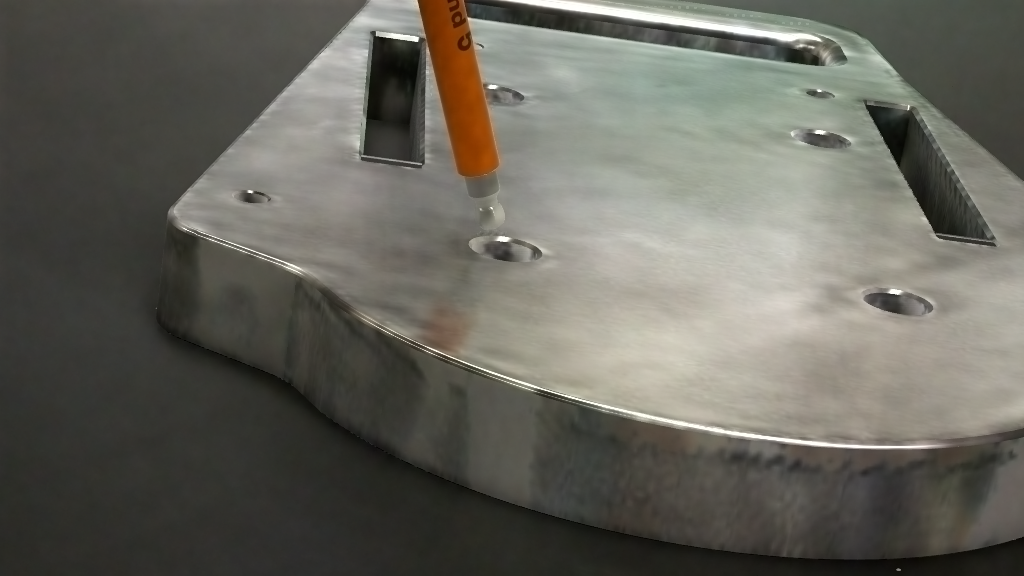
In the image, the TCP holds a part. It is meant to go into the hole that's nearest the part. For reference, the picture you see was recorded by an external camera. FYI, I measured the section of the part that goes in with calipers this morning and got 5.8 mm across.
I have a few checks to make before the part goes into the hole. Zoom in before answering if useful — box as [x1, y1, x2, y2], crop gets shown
[350, 100, 600, 350]
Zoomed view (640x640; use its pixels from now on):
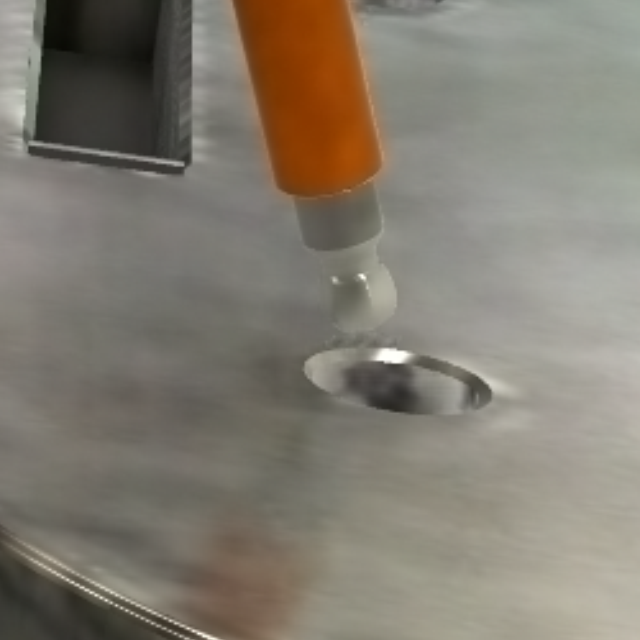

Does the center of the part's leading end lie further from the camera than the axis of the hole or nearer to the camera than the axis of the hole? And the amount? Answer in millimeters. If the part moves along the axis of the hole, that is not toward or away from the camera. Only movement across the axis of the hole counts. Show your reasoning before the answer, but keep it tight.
Lower end at (363, 320), hole at (398, 381)
Gap along the axis ≈ 2.9 mm
Pushed straight in, it lands at (356, 360)
Its miss has a component of 14.4 px further from the camera
Scale that way ≈ 4.63 px/mm
Offset = 14.4 / 4.63 = 3.1 mm
Answer: 3.1 mm further

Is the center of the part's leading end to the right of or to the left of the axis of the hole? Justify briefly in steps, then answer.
Lower end at (363, 320), hole at (398, 381)
Gap along the axis ≈ 2.9 mm
Pushed straight in, it lands at (356, 360)
Its miss has a component of 43.9 px to the left
Scale that way ≈ 14.47 px/mm
Offset = 43.9 / 14.47 = 3.0 mm
Answer: left

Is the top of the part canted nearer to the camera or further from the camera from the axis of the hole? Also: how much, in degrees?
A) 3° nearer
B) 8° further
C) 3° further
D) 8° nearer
D

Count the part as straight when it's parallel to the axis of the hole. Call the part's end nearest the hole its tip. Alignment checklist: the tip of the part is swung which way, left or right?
right

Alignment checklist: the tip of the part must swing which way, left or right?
left
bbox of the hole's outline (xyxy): [312, 351, 483, 412]
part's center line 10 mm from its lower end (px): (333, 191)
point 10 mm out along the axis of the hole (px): (419, 244)
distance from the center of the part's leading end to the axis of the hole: 4.3 mm
